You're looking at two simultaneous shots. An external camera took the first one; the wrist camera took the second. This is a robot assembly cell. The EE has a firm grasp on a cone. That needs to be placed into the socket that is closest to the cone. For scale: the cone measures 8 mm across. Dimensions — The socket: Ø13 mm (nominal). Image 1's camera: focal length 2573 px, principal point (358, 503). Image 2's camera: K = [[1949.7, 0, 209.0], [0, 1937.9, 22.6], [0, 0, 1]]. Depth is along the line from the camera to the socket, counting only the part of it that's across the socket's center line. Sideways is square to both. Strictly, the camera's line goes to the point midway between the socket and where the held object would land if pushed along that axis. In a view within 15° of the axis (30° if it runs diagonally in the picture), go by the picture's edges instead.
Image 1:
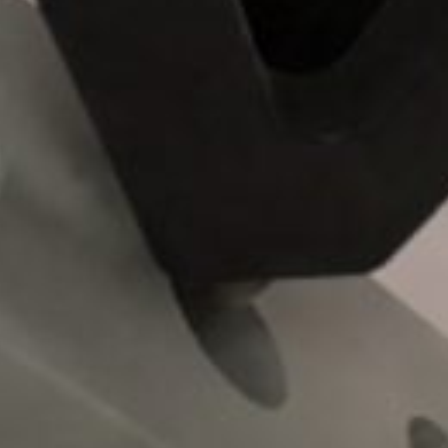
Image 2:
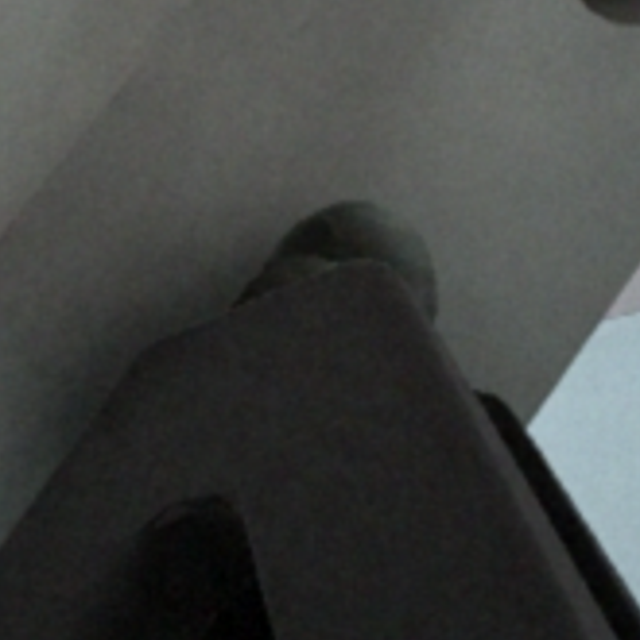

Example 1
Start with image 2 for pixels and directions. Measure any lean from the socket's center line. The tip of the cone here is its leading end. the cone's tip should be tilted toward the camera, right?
yes

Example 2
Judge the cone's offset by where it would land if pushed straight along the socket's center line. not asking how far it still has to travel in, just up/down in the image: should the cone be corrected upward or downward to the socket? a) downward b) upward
b

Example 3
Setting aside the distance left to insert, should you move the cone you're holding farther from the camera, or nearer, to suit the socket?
Farther

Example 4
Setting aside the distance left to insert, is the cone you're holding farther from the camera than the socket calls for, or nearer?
Nearer

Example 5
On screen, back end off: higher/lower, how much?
Lower, 10°
